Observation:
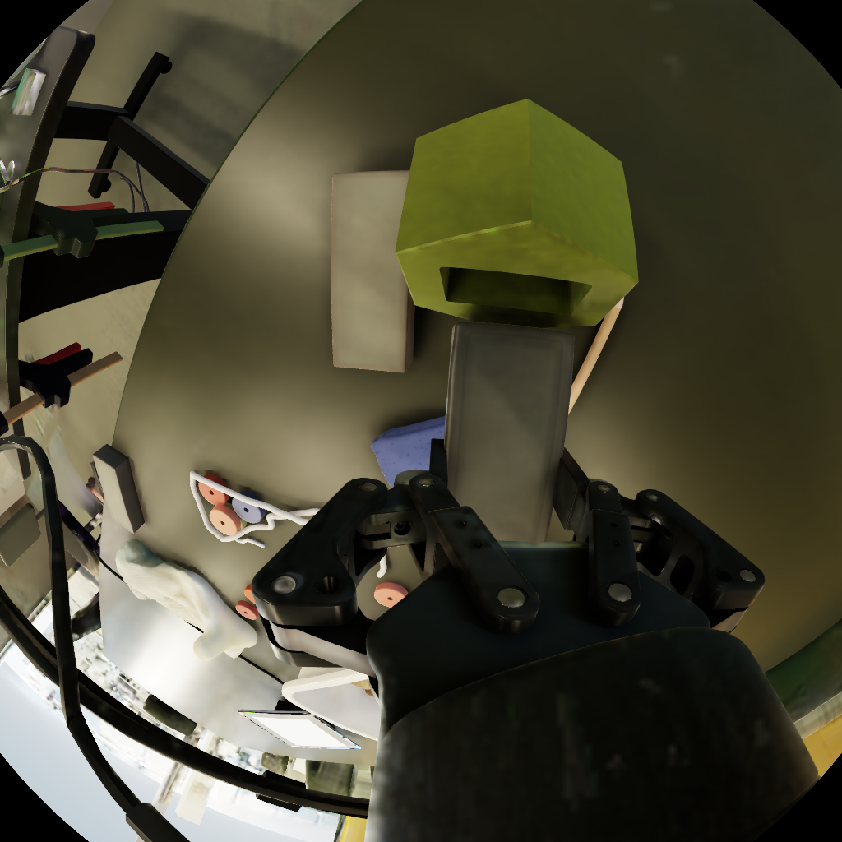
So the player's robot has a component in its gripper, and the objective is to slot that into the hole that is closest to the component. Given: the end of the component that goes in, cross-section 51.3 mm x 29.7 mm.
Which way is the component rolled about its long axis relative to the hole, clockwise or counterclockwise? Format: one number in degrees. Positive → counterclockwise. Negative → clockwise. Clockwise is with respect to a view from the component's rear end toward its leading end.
-6
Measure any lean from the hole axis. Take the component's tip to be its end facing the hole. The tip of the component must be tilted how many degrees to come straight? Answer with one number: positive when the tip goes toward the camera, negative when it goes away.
-14°
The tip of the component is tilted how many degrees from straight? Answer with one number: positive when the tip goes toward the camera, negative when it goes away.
+14°
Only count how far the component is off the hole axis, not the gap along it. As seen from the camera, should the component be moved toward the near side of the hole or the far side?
near
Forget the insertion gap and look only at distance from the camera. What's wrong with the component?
Too far from the camera.
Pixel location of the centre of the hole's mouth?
(512, 292)
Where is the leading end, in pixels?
(510, 327)
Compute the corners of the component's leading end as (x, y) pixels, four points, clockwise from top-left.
(455, 318), (575, 331), (554, 335), (452, 325)
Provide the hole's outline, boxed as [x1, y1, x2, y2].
[439, 266, 593, 316]
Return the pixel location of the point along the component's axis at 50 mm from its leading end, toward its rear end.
(500, 439)
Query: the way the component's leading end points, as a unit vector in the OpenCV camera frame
[0.07, -0.98, -0.17]
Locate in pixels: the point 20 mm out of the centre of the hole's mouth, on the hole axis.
(509, 342)
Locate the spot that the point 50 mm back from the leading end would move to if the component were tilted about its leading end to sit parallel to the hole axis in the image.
(500, 442)
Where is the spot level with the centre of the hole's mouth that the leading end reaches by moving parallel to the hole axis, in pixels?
(511, 315)
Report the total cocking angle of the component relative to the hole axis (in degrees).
14°
